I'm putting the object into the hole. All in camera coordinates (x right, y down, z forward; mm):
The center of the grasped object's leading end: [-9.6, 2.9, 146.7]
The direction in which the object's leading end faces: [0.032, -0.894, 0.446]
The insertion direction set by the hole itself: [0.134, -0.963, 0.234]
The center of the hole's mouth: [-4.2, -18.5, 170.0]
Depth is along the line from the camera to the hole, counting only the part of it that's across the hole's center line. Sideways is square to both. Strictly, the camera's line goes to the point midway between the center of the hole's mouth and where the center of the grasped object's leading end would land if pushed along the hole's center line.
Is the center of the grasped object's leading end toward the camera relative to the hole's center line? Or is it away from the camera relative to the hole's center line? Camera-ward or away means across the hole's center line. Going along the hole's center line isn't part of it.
Toward

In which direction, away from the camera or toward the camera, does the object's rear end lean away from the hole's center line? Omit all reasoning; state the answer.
Toward

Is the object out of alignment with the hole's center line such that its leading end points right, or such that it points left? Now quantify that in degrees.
Left, 5 deg

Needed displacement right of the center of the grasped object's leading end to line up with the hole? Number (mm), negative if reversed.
3.3
